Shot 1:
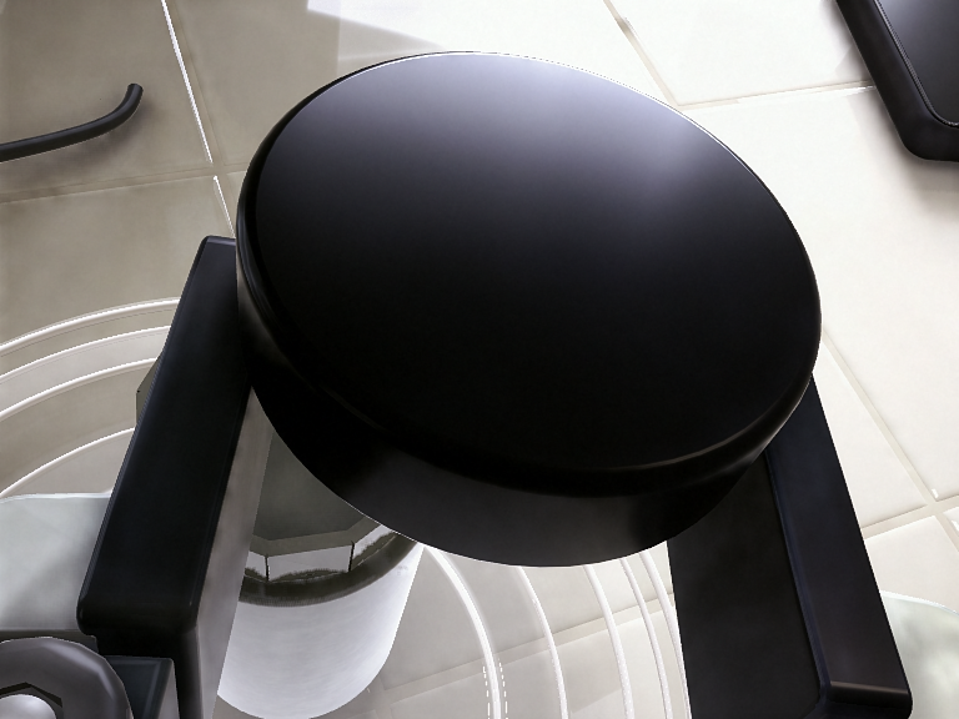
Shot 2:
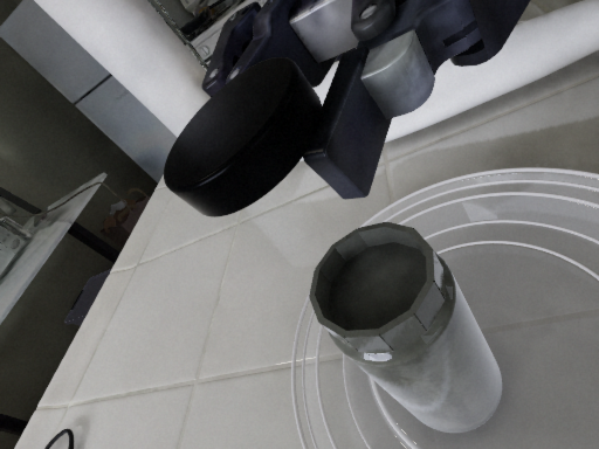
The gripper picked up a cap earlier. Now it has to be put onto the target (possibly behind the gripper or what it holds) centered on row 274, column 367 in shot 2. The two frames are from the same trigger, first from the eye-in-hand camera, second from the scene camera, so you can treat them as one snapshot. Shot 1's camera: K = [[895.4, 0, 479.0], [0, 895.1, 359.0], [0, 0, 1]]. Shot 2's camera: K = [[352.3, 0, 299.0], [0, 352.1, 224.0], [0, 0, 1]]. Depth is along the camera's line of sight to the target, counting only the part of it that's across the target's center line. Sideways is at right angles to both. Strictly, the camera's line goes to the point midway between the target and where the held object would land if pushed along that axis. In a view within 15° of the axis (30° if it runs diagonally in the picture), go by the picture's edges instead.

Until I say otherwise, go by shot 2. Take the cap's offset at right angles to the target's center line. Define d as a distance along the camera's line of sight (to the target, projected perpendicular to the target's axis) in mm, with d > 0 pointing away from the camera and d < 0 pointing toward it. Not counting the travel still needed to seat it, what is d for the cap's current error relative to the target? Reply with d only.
24

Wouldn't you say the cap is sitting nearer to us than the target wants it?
No

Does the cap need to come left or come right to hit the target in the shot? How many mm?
Right, 3 mm

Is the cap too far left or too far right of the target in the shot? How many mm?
Left, 3 mm

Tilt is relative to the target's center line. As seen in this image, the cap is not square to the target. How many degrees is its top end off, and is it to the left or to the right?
4 degrees, to the left

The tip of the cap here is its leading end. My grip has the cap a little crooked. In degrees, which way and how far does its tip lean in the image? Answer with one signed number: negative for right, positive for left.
-4°

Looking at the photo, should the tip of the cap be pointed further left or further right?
It should be pointed further left.

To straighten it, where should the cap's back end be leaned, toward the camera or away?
It should be leaned away from the camera.

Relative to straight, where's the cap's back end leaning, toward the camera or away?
It's leaning toward the camera.

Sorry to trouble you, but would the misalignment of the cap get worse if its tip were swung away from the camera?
Yes
